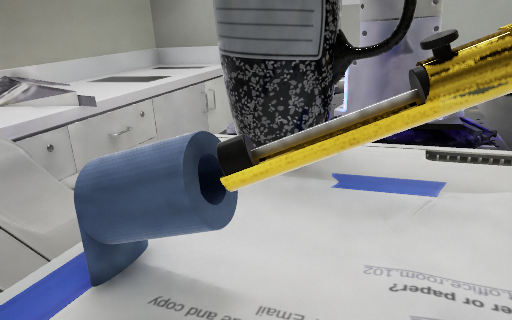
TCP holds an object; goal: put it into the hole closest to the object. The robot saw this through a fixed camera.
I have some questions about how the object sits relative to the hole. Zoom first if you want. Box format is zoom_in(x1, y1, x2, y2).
zoom_in(100, 0, 410, 310)
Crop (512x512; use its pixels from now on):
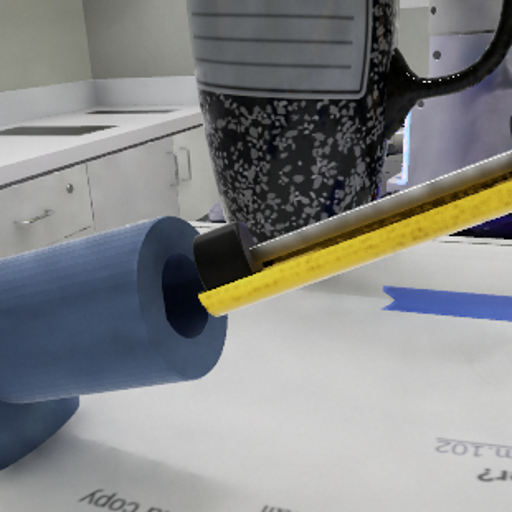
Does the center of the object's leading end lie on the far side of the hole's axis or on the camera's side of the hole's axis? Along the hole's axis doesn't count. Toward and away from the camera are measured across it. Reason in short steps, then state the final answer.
Leading end at (204, 278), hole at (186, 296)
Gap along the axis ≈ 6.2 mm
Pushed straight in, it lands at (179, 283)
Its miss has a component of 4.4 px towards the camera
Scale that way ≈ 2.48 px/mm
Offset = 4.4 / 2.48 = 1.8 mm
Answer: Camera's side
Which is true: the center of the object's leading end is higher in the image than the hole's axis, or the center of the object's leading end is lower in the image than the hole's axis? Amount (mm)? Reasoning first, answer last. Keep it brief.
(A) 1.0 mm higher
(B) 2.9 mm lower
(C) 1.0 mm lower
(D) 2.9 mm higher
Leading end at (204, 278), hole at (186, 296)
Gap along the axis ≈ 6.2 mm
Pushed straight in, it lands at (179, 283)
Its miss has a component of 13.6 px up in the image
Scale that way ≈ 4.66 px/mm
Offset = 13.6 / 4.66 = 2.9 mm
Answer: D
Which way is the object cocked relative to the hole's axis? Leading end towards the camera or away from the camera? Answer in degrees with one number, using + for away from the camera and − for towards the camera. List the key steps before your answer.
If it were straight, the object would be seen about 60° from end-on
It's seen about 73° from end-on
Its tail end leans 73 - 60 = 13° away from the camera, so its leading end points towards the camera
Answer: -13
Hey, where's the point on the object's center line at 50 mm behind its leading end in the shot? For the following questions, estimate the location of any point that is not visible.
(436, 192)
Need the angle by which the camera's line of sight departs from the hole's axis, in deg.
58°
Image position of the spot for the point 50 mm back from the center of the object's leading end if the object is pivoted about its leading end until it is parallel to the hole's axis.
(443, 229)
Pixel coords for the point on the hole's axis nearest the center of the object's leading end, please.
(211, 291)
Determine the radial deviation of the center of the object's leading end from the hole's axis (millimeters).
3.4 mm
